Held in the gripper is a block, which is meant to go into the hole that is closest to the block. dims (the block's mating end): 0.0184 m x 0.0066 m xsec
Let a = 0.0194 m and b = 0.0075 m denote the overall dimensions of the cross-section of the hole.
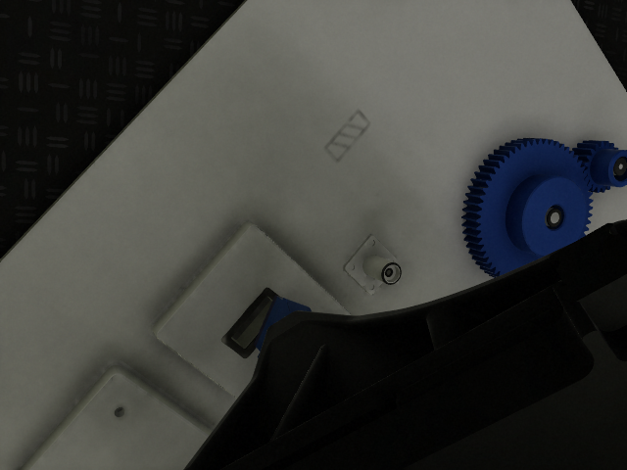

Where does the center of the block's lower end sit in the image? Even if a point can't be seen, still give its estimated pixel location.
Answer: [272, 322]
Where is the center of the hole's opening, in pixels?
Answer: [256, 322]
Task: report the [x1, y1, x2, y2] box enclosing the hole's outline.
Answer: [230, 295, 281, 350]
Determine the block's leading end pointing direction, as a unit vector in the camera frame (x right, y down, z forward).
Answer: [-0.40, -0.19, 0.89]
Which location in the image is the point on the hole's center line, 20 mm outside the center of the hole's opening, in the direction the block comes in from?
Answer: [276, 341]
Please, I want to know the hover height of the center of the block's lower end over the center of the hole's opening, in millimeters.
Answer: 9 mm
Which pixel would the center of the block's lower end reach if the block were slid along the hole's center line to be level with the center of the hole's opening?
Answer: [263, 314]
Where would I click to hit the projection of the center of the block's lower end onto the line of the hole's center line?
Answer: [265, 331]
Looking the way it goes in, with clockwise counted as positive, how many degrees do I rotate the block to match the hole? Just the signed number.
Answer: +19
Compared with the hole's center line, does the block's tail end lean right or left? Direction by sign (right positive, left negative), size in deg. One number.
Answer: 0
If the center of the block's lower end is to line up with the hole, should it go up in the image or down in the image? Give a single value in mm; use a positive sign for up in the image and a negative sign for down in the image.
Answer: -3
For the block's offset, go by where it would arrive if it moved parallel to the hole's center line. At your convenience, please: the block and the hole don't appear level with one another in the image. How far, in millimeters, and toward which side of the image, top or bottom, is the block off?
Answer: Toward the top, 3 mm
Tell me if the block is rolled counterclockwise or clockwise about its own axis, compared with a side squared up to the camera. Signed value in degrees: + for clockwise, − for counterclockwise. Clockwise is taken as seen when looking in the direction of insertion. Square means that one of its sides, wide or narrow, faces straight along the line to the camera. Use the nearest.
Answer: -21
